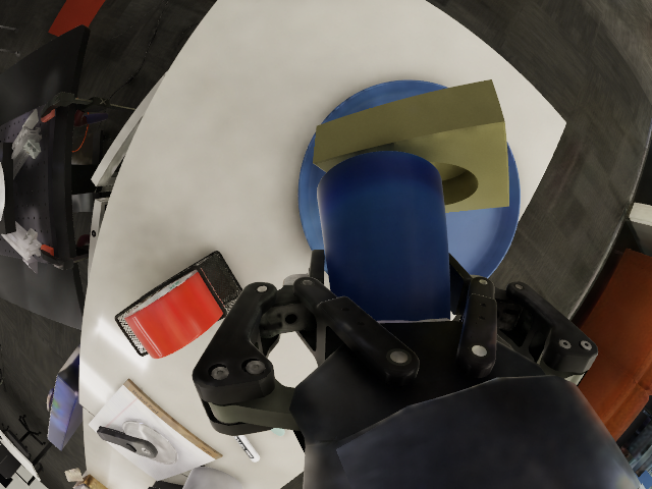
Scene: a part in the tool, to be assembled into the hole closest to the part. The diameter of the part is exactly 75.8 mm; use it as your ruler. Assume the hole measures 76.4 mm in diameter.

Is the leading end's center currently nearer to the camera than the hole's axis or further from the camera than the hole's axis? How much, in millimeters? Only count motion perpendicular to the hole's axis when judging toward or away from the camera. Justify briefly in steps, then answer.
Leading end at (379, 192), hole at (425, 188)
Gap along the axis ≈ 15.9 mm
Pushed straight in, it lands at (380, 169)
Its miss has a component of 20.0 px nearer to the camera
Scale that way ≈ 0.66 px/mm
Offset = 20.0 / 0.66 = 30.3 mm
Answer: 30.3 mm nearer
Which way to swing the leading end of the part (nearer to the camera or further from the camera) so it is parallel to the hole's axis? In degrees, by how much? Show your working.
If it were straight, the part would be seen about 67° from end-on
It's seen about 57° from end-on
Its tail end leans 67 - 57 = 10° nearer to the camera, so its leading end points further from the camera
Answer: 10° nearer
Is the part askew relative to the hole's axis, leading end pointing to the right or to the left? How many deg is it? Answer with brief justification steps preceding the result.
Leading end at (379, 192)
50 mm back along its center line: (389, 272)
If it were straight, that would be at (377, 276)
The difference has a component of 12.3 px to the right
At about 1.84 px/mm, that's 12.3 / 1.84 = 6.7 mm
Its tail end leans asin(6.7 / 50) = 8° that way, so its leading end points to the left
Answer: 8° left
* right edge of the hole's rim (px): (477, 188)
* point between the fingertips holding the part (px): (379, 259)
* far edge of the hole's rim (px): (422, 207)
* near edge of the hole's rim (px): (428, 162)
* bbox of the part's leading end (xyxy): [316, 150, 441, 222]
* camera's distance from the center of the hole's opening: 20.8 cm
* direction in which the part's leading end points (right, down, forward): [-0.02, -0.92, 0.40]
